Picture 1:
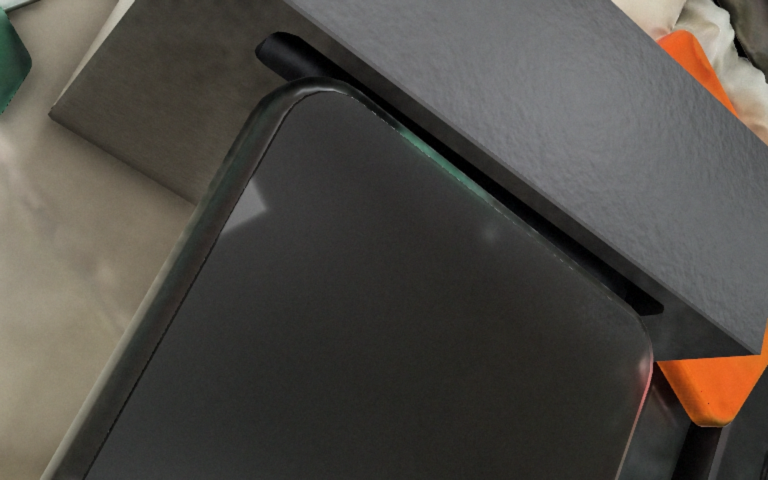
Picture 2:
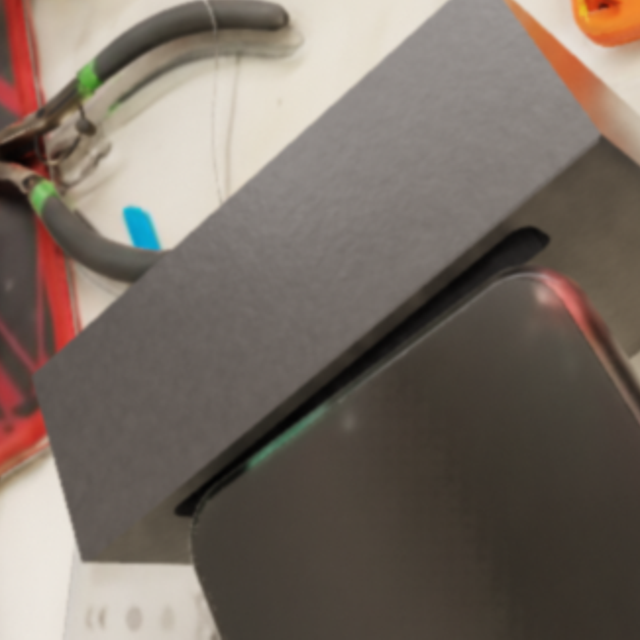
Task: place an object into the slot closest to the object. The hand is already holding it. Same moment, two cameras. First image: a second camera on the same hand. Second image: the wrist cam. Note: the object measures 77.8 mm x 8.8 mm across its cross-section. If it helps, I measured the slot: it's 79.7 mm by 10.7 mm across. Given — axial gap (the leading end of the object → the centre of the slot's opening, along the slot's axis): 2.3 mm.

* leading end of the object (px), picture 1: [496, 209]
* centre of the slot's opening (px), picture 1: [479, 194]
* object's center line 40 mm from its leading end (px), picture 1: [387, 460]
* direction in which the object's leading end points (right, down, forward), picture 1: [0.41, -0.85, 0.33]
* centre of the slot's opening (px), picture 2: [355, 381]
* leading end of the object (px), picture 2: [357, 384]
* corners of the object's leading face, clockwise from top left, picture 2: [188, 498], [514, 253], [534, 263], [218, 499]
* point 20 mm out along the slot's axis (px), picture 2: [405, 488]
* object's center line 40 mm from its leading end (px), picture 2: [475, 622]
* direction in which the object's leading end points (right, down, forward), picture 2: [-0.46, -0.75, 0.47]
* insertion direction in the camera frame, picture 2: [-0.43, -0.71, 0.55]
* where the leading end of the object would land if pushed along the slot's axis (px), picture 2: [352, 372]
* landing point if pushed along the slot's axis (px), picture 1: [500, 196]

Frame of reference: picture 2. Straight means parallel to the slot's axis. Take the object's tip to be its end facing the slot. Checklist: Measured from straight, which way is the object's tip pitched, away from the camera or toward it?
The tip is pitched 5° toward the camera.

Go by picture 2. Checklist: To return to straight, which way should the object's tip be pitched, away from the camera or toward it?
The tip should be pitched 5° away from the camera.

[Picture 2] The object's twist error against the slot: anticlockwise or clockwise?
The twist error is clockwise.

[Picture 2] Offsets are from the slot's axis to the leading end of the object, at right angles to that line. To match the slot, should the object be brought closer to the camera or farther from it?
Farther

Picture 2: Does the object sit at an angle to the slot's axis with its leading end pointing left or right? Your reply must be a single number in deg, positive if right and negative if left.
-1

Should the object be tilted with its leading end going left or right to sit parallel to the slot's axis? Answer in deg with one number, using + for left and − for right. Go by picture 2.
-1

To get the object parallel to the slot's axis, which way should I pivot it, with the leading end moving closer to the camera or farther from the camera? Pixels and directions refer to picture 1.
farther
